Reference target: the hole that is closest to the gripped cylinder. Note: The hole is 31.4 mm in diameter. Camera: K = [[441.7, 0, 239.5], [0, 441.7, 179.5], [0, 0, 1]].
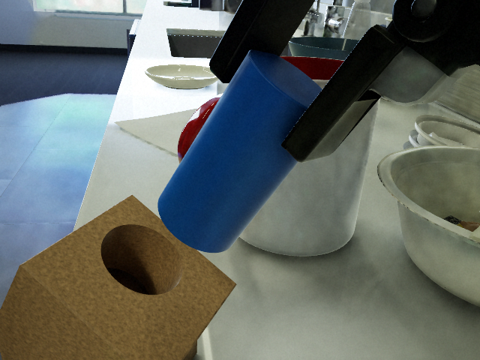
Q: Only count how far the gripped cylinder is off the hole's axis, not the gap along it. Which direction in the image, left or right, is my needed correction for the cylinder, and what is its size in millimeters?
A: Left, 7.8 mm
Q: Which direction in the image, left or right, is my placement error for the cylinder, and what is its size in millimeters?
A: Right, 7.8 mm
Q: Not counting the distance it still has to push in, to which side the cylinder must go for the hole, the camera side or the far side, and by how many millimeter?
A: To the camera side, 4.3 mm.
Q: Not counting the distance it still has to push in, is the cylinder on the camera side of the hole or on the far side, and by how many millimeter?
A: On the far side, 4.3 mm.
